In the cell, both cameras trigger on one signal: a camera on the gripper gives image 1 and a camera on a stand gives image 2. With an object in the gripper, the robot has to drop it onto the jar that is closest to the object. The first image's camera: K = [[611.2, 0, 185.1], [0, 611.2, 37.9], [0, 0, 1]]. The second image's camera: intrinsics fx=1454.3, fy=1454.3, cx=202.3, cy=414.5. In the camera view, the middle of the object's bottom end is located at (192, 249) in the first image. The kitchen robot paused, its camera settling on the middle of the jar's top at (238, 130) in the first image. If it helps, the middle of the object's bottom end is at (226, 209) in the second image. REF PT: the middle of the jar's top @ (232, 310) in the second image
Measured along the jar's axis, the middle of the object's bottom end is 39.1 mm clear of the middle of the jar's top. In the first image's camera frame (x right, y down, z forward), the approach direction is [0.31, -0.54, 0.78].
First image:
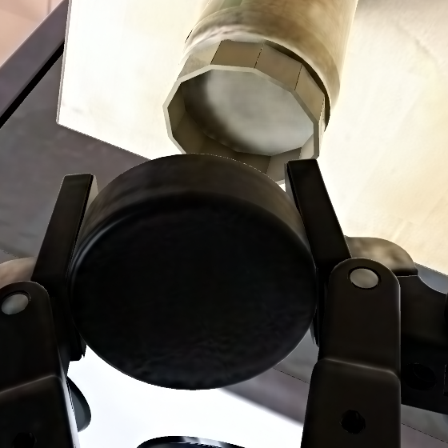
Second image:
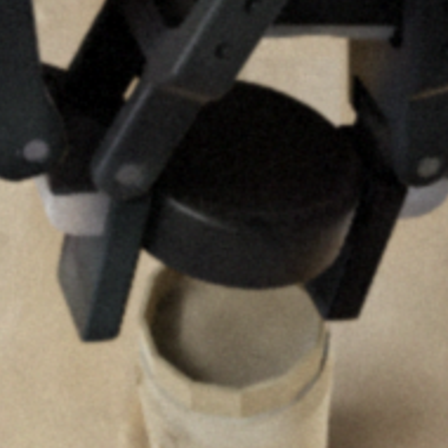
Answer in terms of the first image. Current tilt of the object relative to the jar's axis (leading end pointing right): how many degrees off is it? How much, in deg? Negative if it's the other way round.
-14
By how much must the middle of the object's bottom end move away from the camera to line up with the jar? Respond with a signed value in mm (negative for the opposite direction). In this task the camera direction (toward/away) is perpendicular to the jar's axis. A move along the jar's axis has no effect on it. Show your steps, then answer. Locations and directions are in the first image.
The first image: leading end at (192, 249), jar at (238, 130)
The second image: leading end at (226, 209), jar at (232, 310)
Let g be the gap along the axis, d the offset away from the first image's camera, and s the offset to the right in the first image
s ≈ -0.6 mm
In the first image it looks 27.1 mm out along the axis: 0.7 g + 0.71 d = 27.1
In the second image it looks 20.4 mm out along the axis: 0.51 g - 0.86 d - 0.03 s = 20.4
Solving: g = 39.2 mm, d = -0.5 mm
Answer: 0.5
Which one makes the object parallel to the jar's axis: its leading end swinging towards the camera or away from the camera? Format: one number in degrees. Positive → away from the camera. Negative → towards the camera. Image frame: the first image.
-18
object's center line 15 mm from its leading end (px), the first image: (192, 302)
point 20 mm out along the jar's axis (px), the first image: (218, 186)
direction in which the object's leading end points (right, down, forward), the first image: [0.01, -0.35, 0.94]
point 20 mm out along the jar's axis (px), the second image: (231, 262)
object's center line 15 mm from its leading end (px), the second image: (243, 148)
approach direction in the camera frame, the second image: [0.03, 0.45, 0.89]
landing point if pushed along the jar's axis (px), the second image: (230, 309)
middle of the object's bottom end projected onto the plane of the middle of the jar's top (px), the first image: (236, 128)
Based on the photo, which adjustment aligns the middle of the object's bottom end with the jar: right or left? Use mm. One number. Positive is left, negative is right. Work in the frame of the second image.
-0.6
